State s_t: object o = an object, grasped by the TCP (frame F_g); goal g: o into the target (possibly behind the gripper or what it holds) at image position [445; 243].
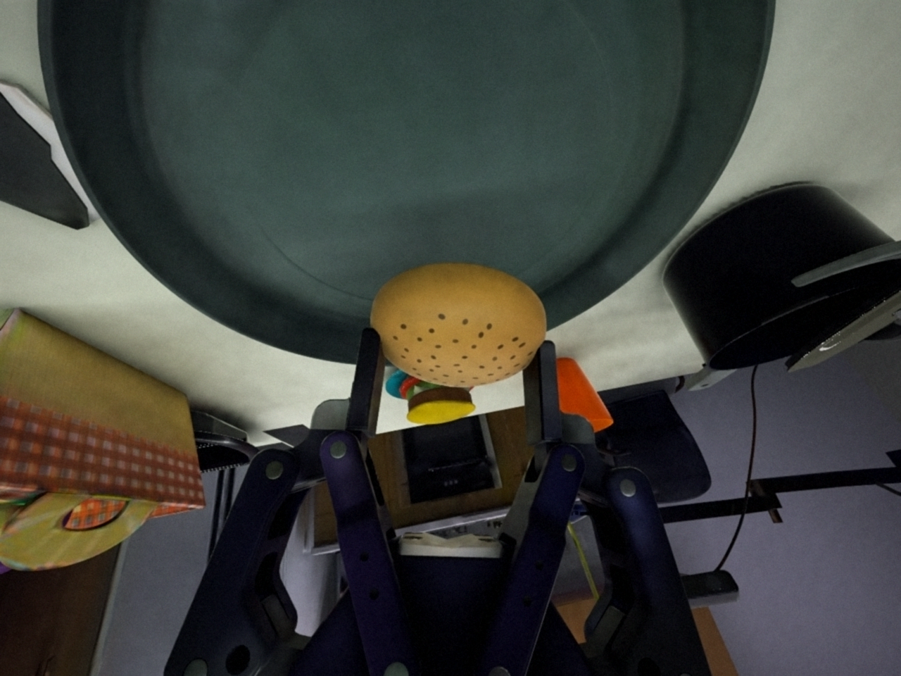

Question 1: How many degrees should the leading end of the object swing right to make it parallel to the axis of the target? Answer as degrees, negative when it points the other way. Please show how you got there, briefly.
Leading end at [458, 321]
20 mm back along its center line: [454, 364]
If it were straight, that would be at [468, 365]
The difference has a component of 12.6 px left
At about 2.68 px/mm, that's 12.6 / 2.68 = 4.7 mm
Its back end leans asin(4.7 / 20) = 14° that way, so its leading end points right
So: -14
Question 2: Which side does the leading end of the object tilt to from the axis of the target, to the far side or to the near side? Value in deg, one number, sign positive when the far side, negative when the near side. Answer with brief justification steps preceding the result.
If it were straight, the object would be seen about 59° from end-on
It's seen about 53° from end-on
Its back end leans 59 - 53 = 6° to the near side, so its leading end points to the far side
So: 6
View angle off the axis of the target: 46 deg
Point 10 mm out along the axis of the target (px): [449, 260]
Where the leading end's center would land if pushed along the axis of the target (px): [441, 246]
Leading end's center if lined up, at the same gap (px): [462, 319]
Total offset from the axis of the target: 2.1 mm
